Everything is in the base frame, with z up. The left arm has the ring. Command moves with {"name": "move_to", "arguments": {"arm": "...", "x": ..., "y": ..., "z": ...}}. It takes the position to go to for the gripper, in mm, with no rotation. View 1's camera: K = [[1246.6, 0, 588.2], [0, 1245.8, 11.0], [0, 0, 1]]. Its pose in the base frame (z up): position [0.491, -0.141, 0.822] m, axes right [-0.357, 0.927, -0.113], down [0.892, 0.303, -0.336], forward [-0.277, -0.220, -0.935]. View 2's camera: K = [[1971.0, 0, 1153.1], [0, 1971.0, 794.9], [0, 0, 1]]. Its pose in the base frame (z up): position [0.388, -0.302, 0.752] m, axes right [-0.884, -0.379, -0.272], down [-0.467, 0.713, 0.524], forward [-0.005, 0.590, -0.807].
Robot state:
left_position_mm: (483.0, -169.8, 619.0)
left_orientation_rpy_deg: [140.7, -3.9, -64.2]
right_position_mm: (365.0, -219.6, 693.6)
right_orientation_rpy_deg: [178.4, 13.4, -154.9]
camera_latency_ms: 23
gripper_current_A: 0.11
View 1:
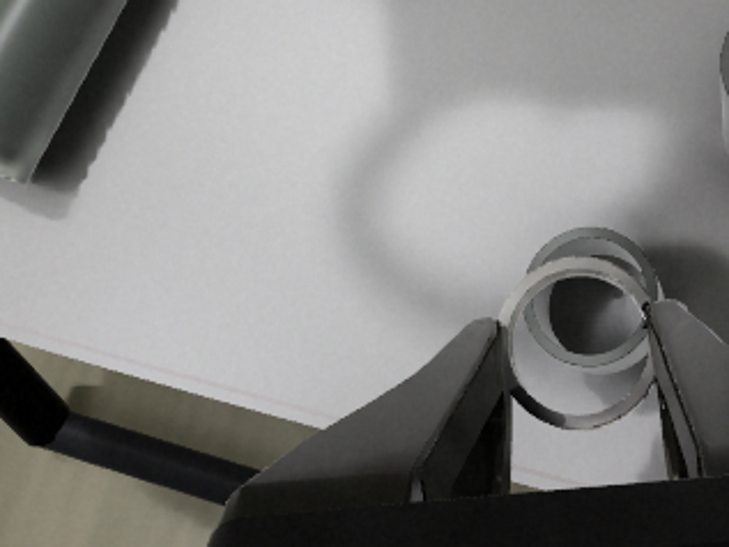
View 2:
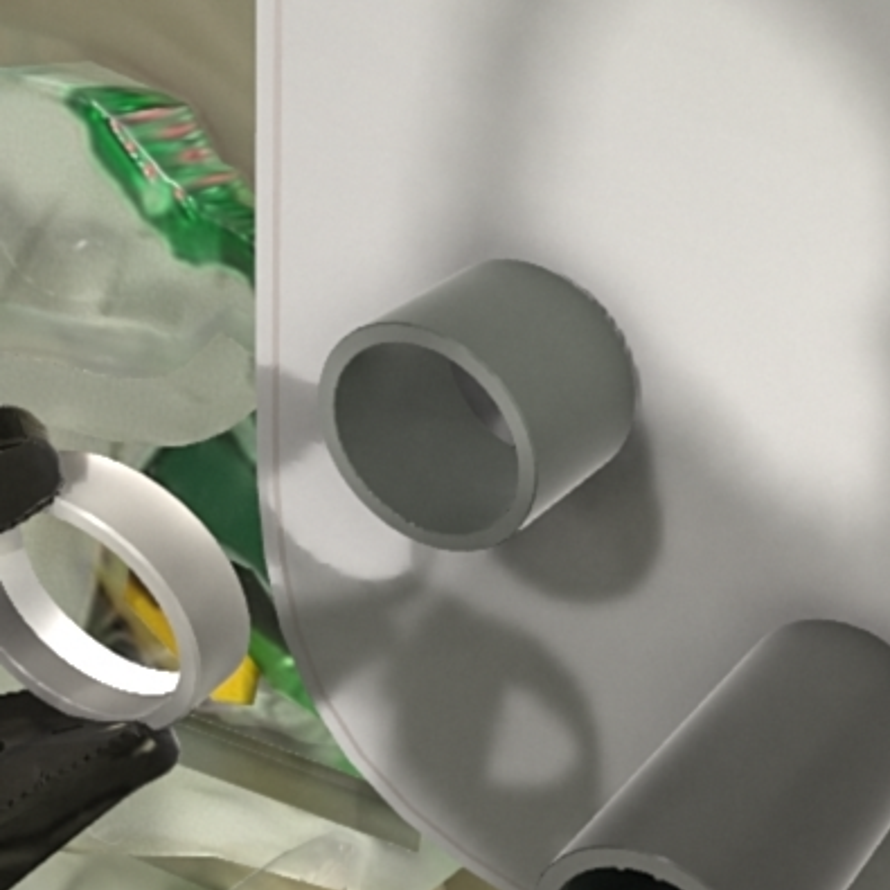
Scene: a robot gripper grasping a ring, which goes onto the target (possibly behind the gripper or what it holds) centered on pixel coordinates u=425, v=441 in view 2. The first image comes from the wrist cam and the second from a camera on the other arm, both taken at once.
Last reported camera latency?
23 ms

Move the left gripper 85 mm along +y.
{"name": "move_to", "arguments": {"arm": "left", "x": 483.0, "y": -84.8, "z": 619.0}}

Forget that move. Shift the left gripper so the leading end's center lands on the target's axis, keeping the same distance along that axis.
{"name": "move_to", "arguments": {"arm": "left", "x": 472.8, "y": -176.2, "z": 619.0}}
